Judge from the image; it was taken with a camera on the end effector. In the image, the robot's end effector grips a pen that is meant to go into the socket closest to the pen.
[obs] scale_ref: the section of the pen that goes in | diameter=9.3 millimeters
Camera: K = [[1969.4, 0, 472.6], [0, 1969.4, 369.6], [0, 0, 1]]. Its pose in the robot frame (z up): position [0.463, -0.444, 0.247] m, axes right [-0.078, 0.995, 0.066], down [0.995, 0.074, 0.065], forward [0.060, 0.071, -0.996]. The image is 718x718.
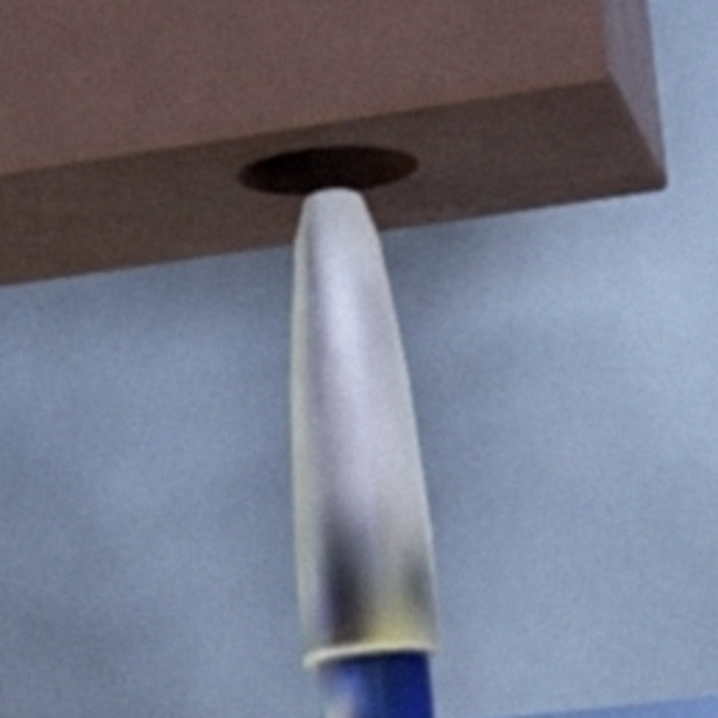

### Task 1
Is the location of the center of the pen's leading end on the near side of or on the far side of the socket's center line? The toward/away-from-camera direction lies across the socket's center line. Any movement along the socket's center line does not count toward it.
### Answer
far side

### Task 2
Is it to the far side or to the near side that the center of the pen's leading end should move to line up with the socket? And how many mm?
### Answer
near side, 1.5 mm

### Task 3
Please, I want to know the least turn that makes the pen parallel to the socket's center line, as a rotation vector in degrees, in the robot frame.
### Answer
[-1, 7, 0]

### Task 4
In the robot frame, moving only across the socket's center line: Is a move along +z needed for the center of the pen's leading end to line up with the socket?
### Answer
yes

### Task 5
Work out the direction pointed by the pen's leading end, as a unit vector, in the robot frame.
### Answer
[-0.92, -0.15, -0.36]

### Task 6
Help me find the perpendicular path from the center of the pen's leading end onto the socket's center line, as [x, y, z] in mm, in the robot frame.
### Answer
[-0.3, -0.3, 1.5]

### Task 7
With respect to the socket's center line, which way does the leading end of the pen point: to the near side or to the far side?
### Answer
far side
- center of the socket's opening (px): [327, 171]
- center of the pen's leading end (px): [332, 194]
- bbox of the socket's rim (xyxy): [236, 145, 418, 195]
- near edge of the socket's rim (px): [325, 146]
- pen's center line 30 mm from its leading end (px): [366, 577]
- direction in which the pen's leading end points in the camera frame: [-0.10, -0.95, 0.29]
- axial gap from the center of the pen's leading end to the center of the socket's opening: 1.4 mm
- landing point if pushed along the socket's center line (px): [331, 176]
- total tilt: 8°
